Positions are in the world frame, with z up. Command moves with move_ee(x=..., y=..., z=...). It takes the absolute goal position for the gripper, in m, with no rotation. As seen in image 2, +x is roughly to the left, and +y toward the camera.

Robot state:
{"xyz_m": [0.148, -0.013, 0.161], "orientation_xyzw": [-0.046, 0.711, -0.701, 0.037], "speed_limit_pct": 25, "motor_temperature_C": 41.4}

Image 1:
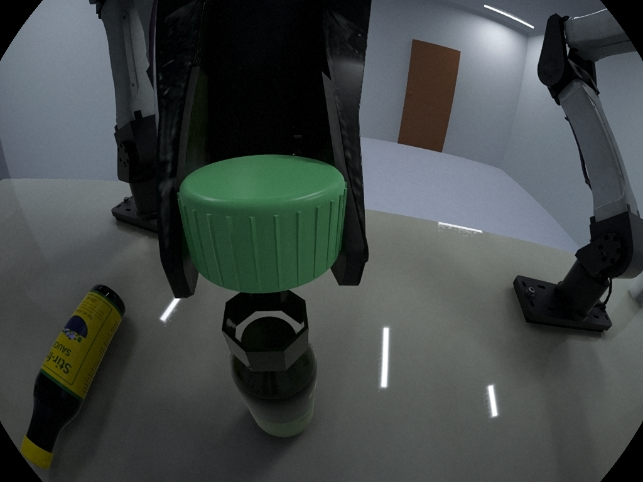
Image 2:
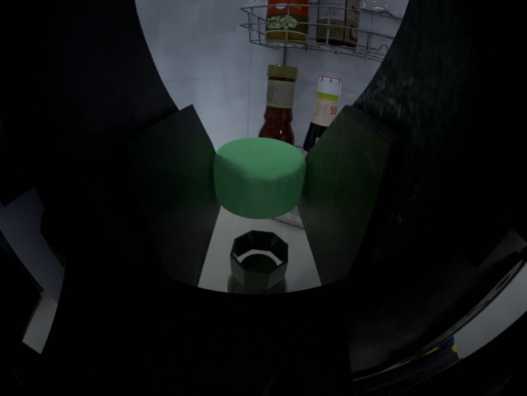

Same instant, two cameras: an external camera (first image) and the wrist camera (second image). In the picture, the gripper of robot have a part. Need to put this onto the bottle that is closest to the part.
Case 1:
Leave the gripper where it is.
move_ee(x=0.148, y=-0.013, z=0.161)
